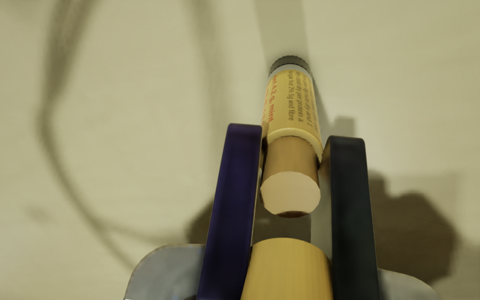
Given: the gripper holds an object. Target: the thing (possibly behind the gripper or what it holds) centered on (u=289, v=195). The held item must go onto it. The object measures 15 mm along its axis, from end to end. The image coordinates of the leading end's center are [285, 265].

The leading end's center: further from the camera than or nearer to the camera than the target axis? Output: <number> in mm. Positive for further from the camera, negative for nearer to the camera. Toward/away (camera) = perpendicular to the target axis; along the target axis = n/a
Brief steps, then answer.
Leading end at [285, 265], target at [289, 195]
Gap along the axis ≈ 11.0 mm
Pushed straight on, it lands at [286, 220]
Its miss has a component of 24.7 px further from the camera
Scale that way ≈ 3.82 px/mm
Offset = 24.7 / 3.82 = 6.5 mm
Answer: 6.5

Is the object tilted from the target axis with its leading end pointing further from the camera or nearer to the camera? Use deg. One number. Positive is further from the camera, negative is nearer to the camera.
-3

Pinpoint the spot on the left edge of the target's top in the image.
[259, 195]

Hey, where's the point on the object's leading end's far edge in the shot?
[285, 290]

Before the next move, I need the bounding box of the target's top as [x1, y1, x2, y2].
[259, 171, 319, 217]

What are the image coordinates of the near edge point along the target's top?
[289, 171]

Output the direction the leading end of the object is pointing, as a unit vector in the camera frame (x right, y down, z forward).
[0.13, -0.58, 0.80]

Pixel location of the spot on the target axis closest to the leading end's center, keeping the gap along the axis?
[289, 239]

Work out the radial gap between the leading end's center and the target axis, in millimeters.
6.5
